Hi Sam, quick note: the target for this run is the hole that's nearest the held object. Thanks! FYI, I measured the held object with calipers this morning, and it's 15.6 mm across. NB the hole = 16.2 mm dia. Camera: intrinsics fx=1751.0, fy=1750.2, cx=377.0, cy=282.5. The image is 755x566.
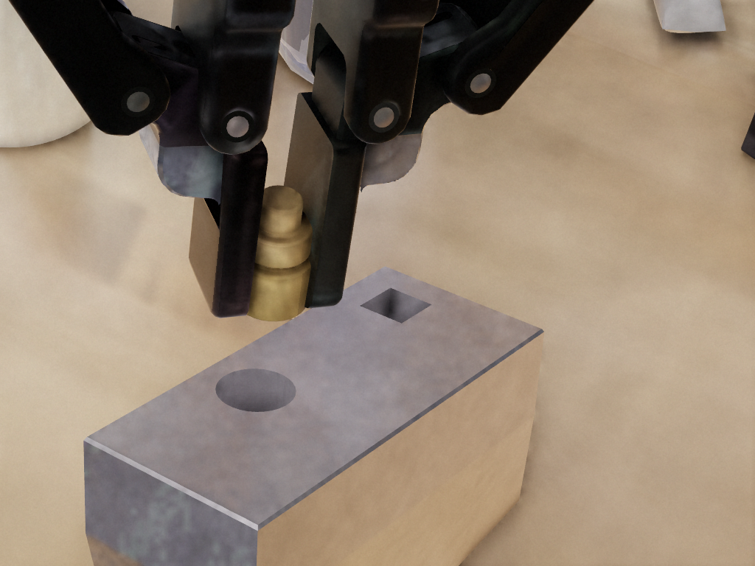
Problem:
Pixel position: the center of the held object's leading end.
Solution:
[269, 296]

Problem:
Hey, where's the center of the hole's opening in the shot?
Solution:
[255, 389]

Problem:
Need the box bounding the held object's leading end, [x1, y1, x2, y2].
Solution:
[230, 271, 308, 323]

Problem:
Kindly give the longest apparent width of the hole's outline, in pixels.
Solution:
81

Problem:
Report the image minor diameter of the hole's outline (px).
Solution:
43

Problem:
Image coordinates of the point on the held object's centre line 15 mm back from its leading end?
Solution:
[277, 236]

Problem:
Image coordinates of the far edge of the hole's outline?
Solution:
[256, 368]

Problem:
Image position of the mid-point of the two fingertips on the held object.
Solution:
[262, 285]

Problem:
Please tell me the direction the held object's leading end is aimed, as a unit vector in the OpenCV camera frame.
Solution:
[-0.14, 0.76, 0.63]

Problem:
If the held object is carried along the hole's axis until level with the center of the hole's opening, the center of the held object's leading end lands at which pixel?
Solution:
[266, 386]

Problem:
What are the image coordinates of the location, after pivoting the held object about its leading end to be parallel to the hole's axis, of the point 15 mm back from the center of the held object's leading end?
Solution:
[271, 227]

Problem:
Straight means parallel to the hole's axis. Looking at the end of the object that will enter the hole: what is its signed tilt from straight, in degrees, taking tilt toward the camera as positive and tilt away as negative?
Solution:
-11°

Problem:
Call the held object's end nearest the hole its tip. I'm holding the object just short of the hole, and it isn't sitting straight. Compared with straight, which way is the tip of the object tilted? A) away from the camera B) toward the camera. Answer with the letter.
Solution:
A

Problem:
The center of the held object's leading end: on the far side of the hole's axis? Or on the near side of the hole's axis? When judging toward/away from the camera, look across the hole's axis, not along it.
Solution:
Far side

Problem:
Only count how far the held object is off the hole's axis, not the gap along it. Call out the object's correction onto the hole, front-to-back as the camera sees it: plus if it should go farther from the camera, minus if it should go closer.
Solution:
-2 mm

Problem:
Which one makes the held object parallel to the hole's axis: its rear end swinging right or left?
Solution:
Left

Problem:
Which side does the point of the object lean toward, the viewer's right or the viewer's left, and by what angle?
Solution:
The viewer's left, 4°
